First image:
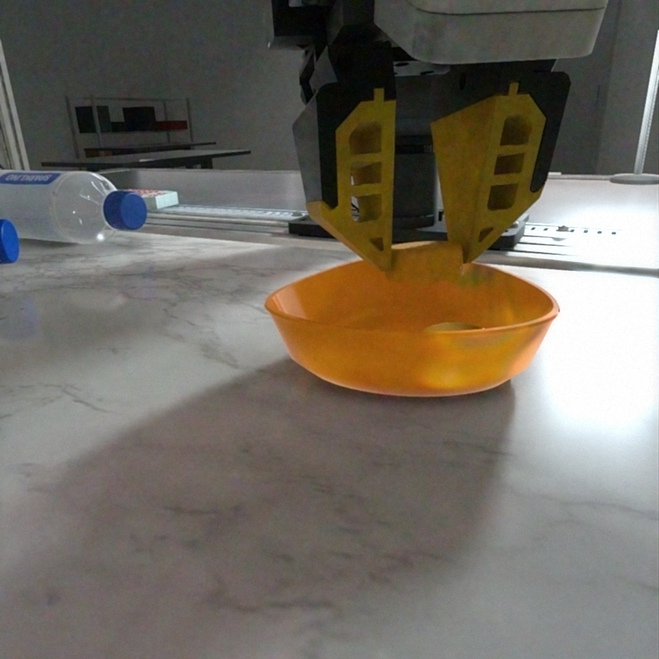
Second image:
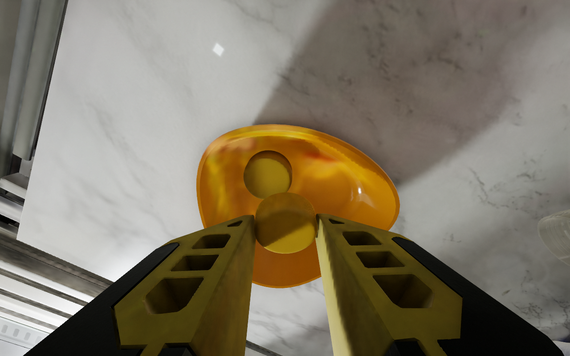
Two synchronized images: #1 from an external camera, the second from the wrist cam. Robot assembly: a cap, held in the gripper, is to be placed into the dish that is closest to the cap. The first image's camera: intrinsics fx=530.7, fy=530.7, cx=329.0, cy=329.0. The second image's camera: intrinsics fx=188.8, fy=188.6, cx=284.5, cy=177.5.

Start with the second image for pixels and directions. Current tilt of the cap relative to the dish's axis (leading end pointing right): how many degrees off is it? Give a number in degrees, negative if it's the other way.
-1.5
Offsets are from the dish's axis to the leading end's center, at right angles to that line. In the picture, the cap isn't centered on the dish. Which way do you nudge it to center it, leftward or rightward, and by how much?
Rightward, 4.2 mm
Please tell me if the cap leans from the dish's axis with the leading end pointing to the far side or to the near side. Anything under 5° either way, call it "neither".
near side
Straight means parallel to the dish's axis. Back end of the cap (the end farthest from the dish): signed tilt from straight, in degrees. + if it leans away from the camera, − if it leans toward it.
8.1°
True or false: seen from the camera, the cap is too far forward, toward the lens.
True
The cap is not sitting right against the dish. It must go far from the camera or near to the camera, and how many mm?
Far from the camera, by 6.2 mm.
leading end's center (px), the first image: (423, 276)
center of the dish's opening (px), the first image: (407, 288)
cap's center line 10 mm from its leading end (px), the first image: (422, 250)
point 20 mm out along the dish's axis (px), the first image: (408, 239)
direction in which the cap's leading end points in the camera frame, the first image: [0.08, 0.97, 0.24]
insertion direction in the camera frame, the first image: [0.03, 0.93, 0.37]
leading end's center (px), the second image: (285, 216)
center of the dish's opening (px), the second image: (293, 218)
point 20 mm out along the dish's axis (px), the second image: (294, 244)
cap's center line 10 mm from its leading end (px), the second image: (285, 230)
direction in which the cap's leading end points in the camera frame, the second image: [-0.02, -0.51, 0.86]
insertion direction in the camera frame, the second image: [0.01, -0.39, 0.92]
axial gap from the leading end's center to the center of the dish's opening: 6.5 mm
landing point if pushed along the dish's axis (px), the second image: (285, 209)
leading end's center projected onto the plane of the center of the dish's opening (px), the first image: (423, 292)
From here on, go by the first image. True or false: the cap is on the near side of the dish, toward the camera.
True
